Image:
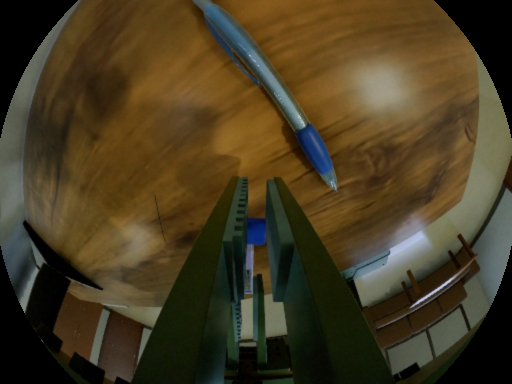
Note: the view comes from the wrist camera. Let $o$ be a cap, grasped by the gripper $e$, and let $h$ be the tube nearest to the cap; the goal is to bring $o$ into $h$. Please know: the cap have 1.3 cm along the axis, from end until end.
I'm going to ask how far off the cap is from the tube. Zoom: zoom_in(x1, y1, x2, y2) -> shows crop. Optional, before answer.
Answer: zoom_in(210, 190, 310, 290)
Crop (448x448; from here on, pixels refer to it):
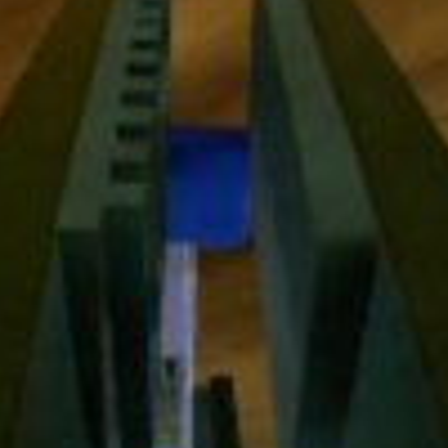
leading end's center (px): [203, 235]
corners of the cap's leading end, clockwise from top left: [162, 224], [246, 227], [246, 246], [159, 244]
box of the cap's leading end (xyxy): [159, 224, 246, 246]
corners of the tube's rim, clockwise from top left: [113, 244], [190, 245], [190, 270], [112, 269]
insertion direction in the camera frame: [-0.01, 0.79, 0.61]
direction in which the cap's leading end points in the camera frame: [-0.02, 0.93, 0.36]
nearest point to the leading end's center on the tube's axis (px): [148, 205]
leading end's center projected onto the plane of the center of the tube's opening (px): [202, 286]

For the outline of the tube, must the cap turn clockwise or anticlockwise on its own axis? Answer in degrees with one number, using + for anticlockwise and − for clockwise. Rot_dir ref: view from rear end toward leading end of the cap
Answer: 3

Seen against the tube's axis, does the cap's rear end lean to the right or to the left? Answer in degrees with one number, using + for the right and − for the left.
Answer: 1

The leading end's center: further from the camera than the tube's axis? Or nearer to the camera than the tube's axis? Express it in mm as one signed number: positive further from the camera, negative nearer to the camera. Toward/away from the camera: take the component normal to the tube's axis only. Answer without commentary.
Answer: -4.4

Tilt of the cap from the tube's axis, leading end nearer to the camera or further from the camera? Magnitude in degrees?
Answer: nearer, 17°

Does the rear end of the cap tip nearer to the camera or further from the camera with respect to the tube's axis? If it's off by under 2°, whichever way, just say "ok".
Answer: further

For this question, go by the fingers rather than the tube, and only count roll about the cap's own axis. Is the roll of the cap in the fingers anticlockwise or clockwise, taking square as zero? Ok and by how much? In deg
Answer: clockwise, 2°
